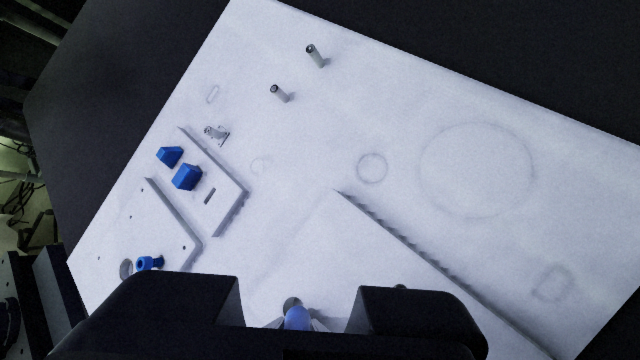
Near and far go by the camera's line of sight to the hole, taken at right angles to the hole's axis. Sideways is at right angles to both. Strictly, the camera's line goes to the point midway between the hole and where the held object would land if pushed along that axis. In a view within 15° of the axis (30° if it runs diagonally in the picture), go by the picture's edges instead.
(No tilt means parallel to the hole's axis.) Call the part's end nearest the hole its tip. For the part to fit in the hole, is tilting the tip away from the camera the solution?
No
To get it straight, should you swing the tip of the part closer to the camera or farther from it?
closer
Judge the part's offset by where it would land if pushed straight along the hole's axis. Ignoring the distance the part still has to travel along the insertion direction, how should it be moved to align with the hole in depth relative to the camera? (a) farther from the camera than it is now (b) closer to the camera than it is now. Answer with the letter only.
a
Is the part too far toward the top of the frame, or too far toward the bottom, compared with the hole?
Too far toward the bottom
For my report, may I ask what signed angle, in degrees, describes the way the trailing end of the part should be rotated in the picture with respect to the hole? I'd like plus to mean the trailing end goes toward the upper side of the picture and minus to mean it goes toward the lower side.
+15°
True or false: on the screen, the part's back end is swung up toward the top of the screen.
False
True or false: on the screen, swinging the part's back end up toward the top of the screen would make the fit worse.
False
